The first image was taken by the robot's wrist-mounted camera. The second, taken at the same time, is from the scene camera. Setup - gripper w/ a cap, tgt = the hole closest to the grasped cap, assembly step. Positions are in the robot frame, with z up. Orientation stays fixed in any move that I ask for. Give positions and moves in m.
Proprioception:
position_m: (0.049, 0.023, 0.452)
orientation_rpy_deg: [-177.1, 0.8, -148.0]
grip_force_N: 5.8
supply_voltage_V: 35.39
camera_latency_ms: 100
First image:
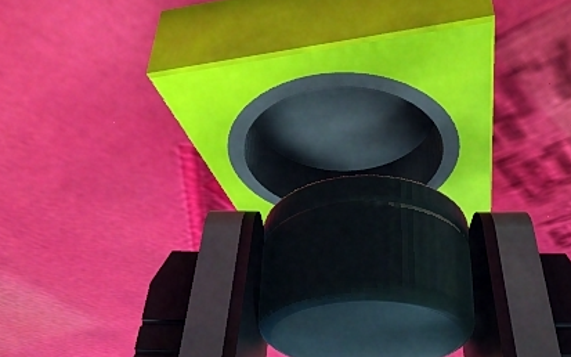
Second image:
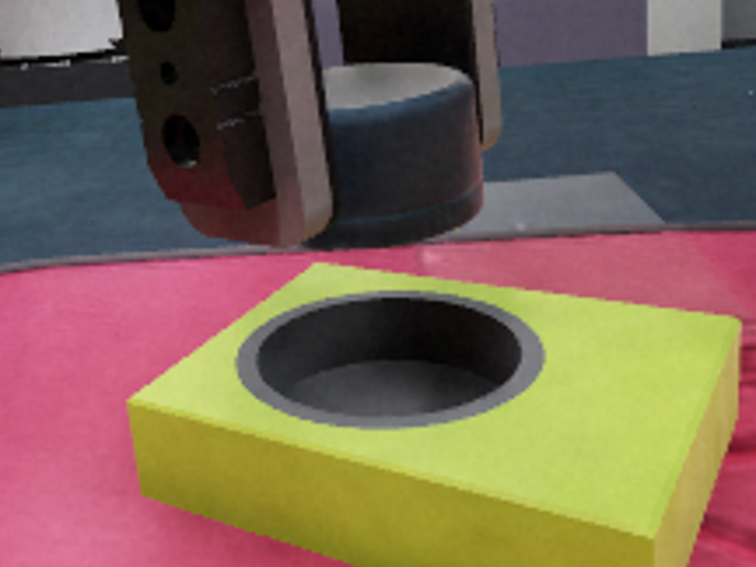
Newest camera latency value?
100 ms
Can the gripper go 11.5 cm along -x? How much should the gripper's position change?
(-0.115, 0.000, 0.000)
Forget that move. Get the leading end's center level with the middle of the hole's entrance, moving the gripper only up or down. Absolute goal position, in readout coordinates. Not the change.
(0.049, 0.023, 0.433)
